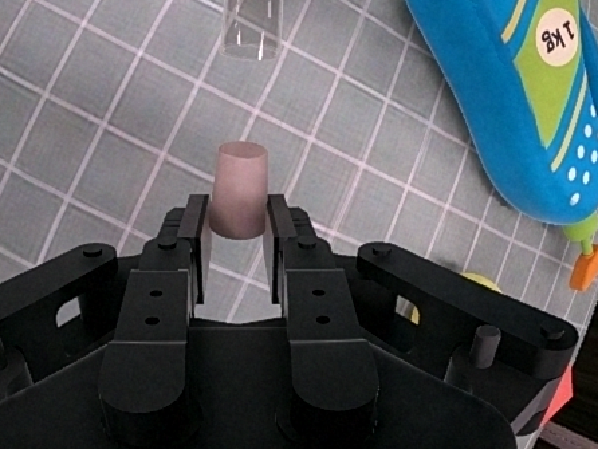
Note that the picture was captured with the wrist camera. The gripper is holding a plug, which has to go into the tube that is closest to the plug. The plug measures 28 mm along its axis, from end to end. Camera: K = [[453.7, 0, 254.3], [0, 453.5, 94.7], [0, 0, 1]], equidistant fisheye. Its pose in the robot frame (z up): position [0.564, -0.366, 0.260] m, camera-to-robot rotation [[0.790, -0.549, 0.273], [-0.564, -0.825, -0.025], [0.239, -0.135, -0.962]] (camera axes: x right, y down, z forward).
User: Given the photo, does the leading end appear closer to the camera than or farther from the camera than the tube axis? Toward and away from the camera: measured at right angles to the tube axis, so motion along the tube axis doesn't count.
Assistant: farther
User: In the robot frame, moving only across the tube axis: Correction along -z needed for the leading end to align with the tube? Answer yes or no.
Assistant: no
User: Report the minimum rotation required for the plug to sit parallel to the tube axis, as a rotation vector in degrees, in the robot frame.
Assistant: [-18, 14, -4]
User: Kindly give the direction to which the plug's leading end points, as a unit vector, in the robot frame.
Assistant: [0.53, 0.76, 0.38]
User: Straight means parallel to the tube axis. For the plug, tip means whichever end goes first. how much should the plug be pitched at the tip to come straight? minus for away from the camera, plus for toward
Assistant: -23°
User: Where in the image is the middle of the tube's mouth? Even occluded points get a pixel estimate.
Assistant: [249, 54]
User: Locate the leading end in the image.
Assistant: [243, 149]
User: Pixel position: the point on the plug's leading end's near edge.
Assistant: [242, 158]
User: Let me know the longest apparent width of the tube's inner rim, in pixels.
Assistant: 54 px
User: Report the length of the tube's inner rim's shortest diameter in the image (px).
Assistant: 13 px
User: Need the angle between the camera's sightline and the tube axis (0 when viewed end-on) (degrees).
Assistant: 76 degrees
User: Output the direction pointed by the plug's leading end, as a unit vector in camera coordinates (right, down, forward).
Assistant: [0.08, -0.97, -0.24]
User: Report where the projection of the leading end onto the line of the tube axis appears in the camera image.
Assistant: [243, 148]
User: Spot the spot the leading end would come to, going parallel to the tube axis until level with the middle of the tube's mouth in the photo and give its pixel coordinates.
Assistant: [249, 57]
